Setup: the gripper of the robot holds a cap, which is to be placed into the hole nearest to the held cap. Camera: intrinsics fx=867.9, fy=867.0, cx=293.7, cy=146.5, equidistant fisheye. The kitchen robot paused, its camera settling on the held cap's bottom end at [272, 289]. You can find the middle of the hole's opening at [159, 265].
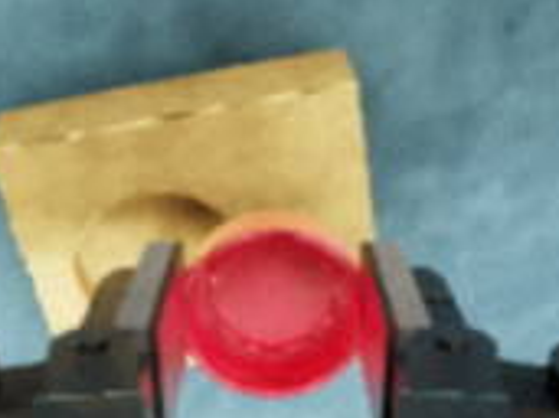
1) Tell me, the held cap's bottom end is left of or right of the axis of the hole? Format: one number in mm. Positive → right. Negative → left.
21.6

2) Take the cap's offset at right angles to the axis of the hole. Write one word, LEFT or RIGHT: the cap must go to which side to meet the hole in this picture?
LEFT
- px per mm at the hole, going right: 4.8

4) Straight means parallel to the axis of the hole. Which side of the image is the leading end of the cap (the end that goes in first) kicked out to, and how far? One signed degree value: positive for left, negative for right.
-4.6°
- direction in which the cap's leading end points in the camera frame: [-0.04, -0.27, 0.96]
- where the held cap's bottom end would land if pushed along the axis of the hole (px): [262, 230]
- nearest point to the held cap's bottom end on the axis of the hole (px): [159, 325]

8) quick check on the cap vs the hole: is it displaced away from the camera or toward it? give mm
toward the camera, 6.9 mm

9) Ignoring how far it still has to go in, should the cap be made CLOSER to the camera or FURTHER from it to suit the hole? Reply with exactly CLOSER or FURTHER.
FURTHER

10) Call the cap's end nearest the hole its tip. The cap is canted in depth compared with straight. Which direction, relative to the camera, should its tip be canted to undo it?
Toward the camera
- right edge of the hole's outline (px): [245, 259]
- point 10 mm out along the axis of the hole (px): [159, 295]
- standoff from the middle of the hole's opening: 19.1 mm
